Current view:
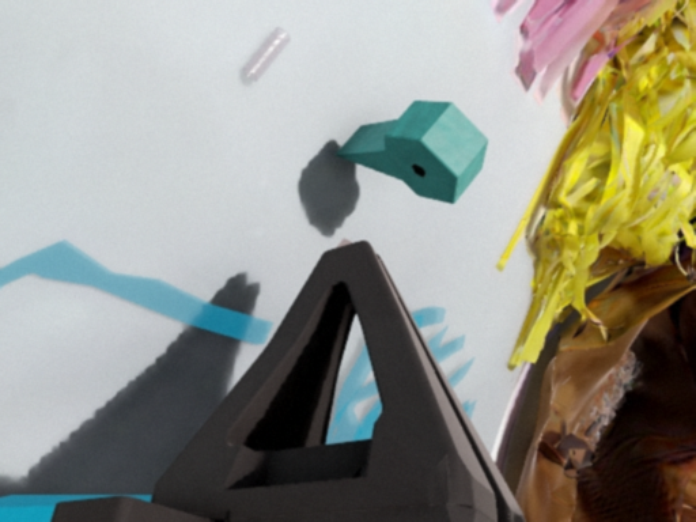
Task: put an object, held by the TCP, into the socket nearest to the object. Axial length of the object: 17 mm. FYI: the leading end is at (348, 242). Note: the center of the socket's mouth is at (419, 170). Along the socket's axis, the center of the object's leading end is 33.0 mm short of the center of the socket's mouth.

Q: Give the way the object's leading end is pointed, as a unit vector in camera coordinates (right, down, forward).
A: [0.48, -0.82, 0.32]
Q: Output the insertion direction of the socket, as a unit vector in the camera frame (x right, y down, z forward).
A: [0.62, -0.74, 0.26]
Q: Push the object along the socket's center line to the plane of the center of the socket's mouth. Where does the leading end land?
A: (413, 165)
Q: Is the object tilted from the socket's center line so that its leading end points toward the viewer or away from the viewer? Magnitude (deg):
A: 4° away
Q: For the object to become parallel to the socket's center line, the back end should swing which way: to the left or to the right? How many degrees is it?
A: 9° left
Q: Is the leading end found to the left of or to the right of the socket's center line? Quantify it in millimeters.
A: 2 mm left
